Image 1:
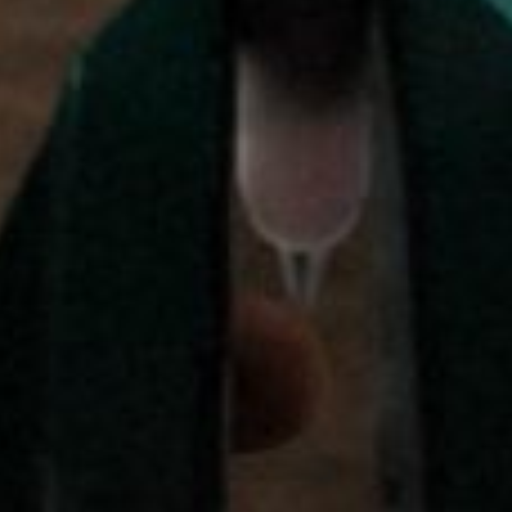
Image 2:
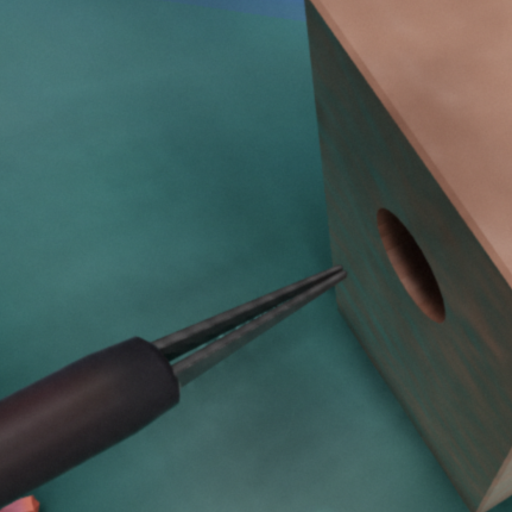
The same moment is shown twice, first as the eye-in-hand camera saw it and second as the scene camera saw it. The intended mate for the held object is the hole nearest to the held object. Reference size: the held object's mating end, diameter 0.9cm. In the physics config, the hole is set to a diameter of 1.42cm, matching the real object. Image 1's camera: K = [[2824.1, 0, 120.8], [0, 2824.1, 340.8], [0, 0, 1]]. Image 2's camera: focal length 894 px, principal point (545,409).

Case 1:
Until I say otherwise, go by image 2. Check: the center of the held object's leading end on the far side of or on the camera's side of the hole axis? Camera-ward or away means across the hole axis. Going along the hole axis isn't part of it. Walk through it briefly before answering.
Image 2: leading end at (344,270), hole at (410,266)
Image 1: leading end at (302,306), hole at (240,372)
Let g be the gap along the axis, d the offset away from image 2's camera, and s the offset downward in image 2
s ≈ -3.1 mm
In image 2 it looks 6.8 mm out along the axis: 0.97 g + 0.26 d = 6.8
In image 1 it looks 5.8 mm out along the axis: 0.45 g + 0.86 d + 0.24 s = 5.8
Solving: g = 5.8 mm, d = 4.6 mm
Answer: Far side
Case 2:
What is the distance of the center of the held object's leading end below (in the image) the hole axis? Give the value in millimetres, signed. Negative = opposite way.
-3.1
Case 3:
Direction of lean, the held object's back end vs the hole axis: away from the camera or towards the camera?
Towards
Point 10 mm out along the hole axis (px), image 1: (247,315)
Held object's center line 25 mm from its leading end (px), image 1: (303,188)
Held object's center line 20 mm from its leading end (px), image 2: (184,356)
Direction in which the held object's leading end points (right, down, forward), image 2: [0.73, -0.51, 0.45]
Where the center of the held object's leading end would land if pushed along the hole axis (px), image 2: (388,247)
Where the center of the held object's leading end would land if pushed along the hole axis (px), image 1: (297,339)
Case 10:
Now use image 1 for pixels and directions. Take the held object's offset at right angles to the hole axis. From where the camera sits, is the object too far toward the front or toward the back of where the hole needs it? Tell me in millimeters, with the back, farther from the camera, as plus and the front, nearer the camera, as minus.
+3.7 mm
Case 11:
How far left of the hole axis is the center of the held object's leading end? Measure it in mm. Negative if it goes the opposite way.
-4.1
